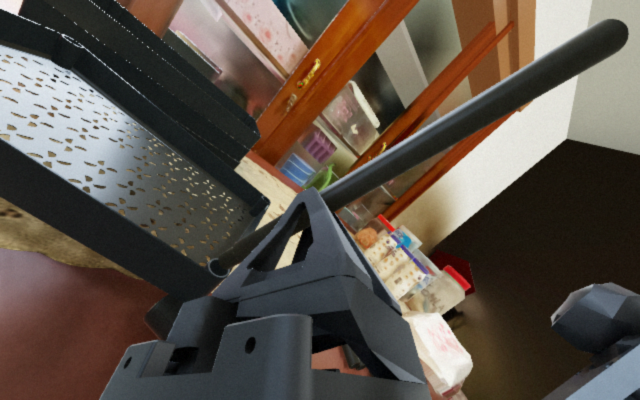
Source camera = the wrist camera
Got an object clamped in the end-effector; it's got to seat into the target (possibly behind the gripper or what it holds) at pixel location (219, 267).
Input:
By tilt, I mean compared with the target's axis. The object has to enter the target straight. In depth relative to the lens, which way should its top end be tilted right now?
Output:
Away from the lens
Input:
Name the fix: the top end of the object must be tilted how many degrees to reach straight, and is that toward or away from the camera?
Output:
6 degrees away from the camera
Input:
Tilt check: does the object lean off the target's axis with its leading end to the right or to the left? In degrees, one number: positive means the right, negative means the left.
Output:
-13
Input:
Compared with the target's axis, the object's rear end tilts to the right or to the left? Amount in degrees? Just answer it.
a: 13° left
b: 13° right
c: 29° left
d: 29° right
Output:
b
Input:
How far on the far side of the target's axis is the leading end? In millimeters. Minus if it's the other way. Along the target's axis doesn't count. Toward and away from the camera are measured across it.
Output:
+5.1
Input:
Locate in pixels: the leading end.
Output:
(225, 261)
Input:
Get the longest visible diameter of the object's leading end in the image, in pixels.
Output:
17
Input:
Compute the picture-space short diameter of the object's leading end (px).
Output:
14
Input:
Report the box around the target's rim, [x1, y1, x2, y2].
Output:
[210, 260, 227, 275]
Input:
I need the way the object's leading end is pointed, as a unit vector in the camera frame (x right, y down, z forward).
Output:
[-0.83, 0.50, 0.25]
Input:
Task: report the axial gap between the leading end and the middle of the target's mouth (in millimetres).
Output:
3.3
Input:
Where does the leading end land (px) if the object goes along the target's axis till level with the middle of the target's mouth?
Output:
(223, 264)
